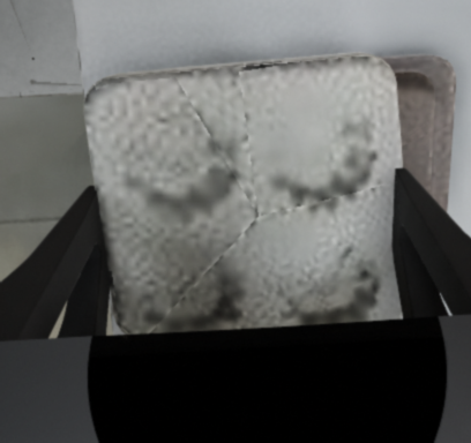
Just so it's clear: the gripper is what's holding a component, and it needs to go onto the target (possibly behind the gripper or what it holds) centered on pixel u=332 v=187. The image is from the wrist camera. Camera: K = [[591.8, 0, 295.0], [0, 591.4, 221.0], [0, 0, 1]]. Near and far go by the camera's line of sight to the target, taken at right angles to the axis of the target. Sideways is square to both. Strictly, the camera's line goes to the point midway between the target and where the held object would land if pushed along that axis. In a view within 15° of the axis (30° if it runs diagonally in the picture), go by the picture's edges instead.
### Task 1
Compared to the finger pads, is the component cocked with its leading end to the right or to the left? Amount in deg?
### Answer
0°
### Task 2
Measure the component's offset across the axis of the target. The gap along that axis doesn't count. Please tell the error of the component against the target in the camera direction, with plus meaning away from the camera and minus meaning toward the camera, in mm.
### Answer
-12 mm
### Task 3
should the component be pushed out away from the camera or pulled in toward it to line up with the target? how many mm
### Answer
pushed out away from the camera, 12 mm
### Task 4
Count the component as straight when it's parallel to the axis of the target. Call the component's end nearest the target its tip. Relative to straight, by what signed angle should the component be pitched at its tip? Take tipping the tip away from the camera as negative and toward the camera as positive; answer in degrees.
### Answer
+2°
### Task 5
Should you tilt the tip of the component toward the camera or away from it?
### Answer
toward
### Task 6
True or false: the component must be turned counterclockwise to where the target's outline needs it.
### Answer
False
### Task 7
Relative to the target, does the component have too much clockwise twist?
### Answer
No.
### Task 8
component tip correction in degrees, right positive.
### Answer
-4
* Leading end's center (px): (252, 207)
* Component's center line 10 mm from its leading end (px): (252, 219)
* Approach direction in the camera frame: [-0.15, -0.32, 0.94]
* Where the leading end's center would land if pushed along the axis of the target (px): (248, 189)
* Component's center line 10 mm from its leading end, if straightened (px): (255, 219)
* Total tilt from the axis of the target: 4°
